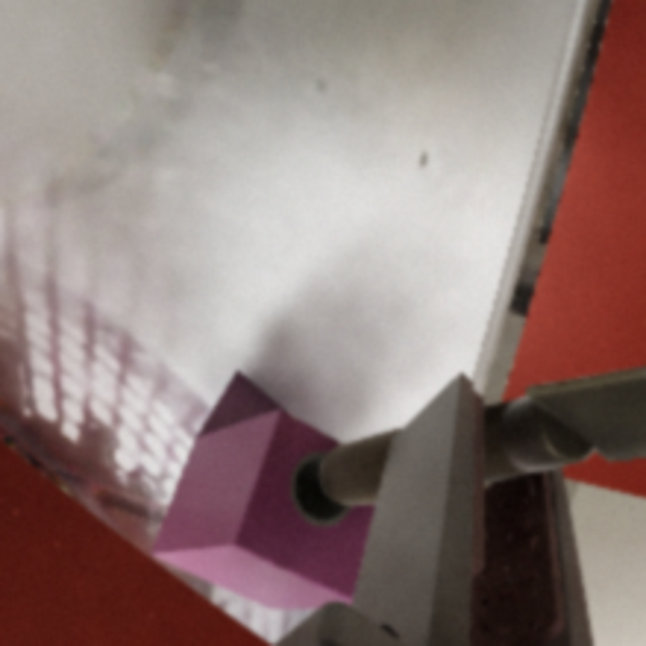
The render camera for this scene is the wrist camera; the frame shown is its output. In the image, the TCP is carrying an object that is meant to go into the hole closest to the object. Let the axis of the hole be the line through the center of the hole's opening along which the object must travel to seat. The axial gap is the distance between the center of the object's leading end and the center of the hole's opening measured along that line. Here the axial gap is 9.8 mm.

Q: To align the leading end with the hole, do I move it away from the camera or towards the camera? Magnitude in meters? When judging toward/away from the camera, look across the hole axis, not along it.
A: Towards, 0.0008 m
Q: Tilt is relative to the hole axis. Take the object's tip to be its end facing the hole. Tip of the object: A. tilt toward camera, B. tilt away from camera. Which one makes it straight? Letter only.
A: A
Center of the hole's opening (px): [322, 489]
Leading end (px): [344, 475]
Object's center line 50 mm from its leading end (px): [438, 455]
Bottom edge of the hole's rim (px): [329, 520]
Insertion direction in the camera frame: [-0.56, 0.30, 0.77]
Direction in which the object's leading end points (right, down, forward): [-0.40, 0.28, 0.87]
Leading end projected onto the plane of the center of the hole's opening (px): [323, 480]
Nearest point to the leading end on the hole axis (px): [343, 484]
